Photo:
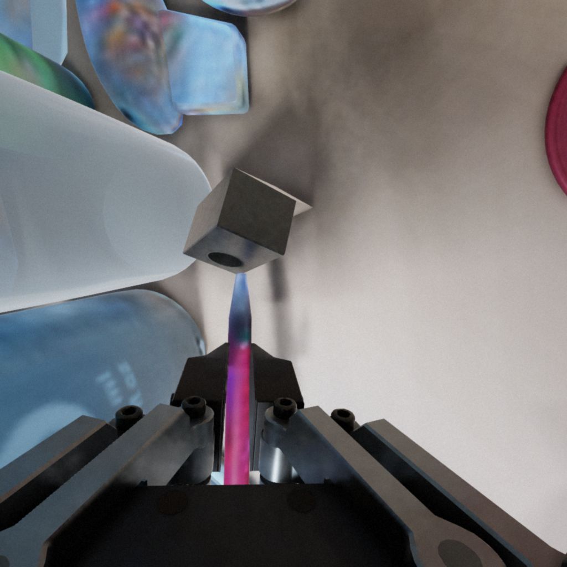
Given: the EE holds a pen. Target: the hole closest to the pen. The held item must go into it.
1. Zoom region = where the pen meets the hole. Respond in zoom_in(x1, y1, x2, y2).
zoom_in(180, 250, 310, 380)
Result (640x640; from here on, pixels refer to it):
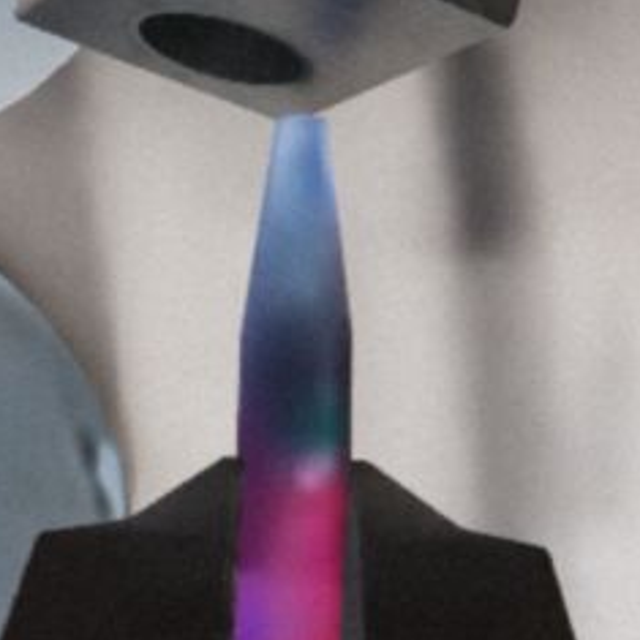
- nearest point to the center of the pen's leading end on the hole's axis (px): [210, 91]
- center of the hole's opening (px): [221, 50]
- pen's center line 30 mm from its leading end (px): [293, 474]
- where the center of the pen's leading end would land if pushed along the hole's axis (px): [312, 77]
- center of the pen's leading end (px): [301, 119]
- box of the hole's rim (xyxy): [138, 12, 305, 84]
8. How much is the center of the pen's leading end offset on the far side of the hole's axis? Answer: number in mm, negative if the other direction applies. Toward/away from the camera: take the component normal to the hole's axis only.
+0.9
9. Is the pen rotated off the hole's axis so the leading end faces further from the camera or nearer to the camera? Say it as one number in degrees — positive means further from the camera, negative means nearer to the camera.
-9
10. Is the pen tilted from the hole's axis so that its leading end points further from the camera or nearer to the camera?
nearer
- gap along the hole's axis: 3.9 mm
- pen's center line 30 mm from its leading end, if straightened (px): [213, 462]
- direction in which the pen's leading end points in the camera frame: [0.01, -0.99, 0.12]
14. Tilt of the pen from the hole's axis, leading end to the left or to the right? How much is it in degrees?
left, 13°
